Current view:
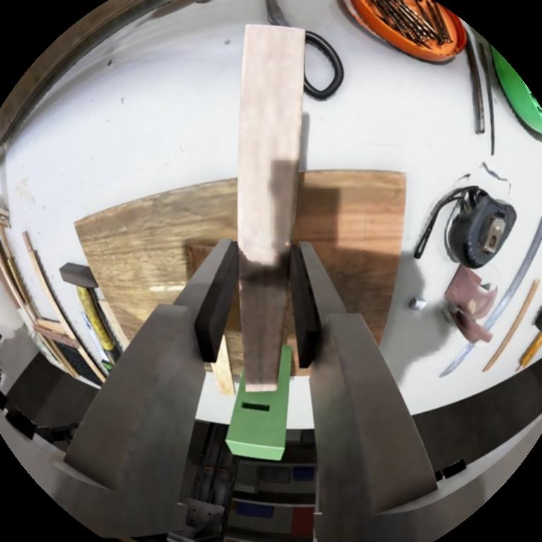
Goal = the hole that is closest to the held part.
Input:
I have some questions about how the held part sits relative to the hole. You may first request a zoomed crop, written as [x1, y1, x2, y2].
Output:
[200, 300, 340, 440]
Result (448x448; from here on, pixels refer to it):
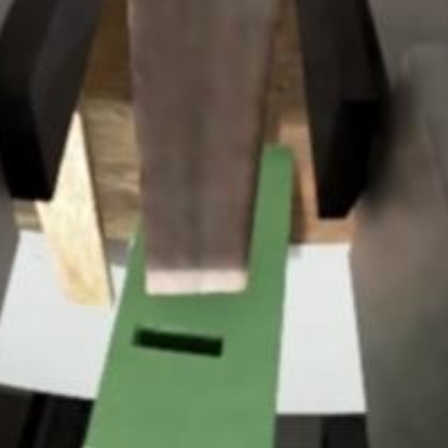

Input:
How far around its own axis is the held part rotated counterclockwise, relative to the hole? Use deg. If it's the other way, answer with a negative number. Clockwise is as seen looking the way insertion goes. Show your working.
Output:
Across its leading end, its midline runs from (147, 283) to (244, 279)
Matched to the hole, that would run from (148, 275) to (244, 287)
So it's rolled about 11° counterclockwise
Final answer: 11

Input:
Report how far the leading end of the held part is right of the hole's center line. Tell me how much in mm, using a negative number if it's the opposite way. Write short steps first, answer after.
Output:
Leading end at (196, 282), hole at (177, 340)
Gap along the axis ≈ 24.4 mm
Pushed straight in, it lands at (196, 333)
Its miss has a component of 18.8 px right
Scale that way ≈ 4.46 px/mm
Offset = 18.8 / 4.46 = 4.2 mm
Final answer: 4.2

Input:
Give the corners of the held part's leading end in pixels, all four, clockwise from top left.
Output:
(147, 271), (243, 268), (246, 290), (147, 294)

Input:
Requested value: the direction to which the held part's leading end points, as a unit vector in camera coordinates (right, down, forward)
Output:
[-0.04, 0.88, 0.48]

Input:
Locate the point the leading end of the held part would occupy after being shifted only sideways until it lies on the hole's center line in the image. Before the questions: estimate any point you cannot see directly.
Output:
(175, 289)
